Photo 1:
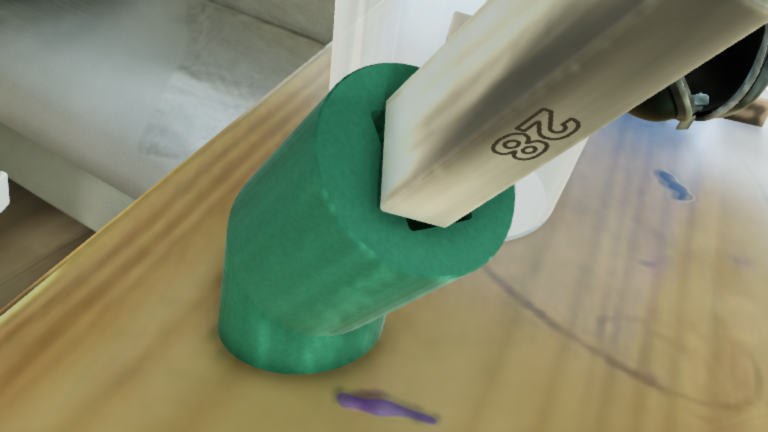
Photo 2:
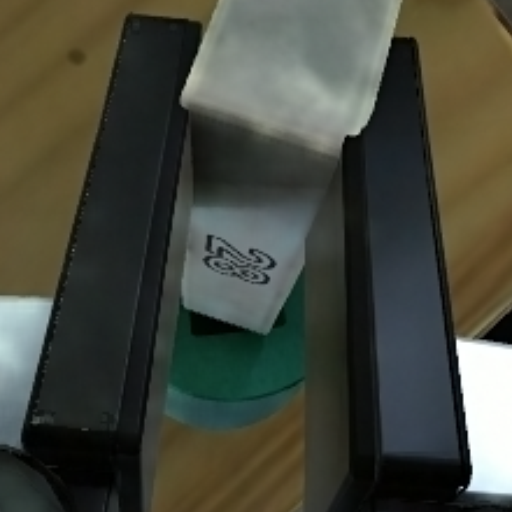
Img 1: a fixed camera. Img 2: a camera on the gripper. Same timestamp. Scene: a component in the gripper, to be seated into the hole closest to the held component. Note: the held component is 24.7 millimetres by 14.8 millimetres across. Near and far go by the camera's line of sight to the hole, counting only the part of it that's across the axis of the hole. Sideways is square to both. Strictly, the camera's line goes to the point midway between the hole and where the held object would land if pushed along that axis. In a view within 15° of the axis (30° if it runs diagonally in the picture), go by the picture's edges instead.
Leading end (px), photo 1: [414, 164]
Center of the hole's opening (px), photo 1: [422, 165]
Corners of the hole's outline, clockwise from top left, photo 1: [369, 111], [432, 104], [473, 219], [410, 232]
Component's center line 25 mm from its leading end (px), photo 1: [487, 105]
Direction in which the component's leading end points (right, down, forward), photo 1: [-0.46, 0.35, 0.81]
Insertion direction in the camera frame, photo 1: [-0.48, 0.33, 0.81]
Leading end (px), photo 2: [246, 252]
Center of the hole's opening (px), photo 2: [230, 255]
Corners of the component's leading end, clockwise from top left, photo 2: [227, 174], [307, 200], [267, 336], [181, 308]
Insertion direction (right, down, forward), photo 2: [-0.06, 0.47, 0.88]
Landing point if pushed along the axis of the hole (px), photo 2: [246, 254]
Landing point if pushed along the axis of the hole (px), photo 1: [411, 166]
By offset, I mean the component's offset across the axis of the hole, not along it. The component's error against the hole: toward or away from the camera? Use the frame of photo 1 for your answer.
Toward
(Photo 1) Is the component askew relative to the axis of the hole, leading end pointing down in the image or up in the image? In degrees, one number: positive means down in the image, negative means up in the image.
1
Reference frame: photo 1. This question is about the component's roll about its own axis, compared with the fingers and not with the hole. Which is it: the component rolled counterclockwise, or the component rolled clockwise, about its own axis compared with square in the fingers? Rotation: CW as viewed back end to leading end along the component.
Clockwise
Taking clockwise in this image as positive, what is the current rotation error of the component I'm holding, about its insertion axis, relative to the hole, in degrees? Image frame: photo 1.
+24°
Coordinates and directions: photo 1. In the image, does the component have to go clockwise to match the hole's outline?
No.
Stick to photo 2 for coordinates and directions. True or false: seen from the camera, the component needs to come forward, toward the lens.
True
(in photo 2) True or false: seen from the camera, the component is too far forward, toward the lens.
False
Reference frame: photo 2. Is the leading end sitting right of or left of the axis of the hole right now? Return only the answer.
Right
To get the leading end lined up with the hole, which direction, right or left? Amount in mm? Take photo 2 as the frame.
2.6 mm left
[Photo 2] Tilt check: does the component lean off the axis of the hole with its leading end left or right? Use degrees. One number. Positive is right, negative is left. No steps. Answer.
-1
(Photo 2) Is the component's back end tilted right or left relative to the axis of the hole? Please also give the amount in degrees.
1° right
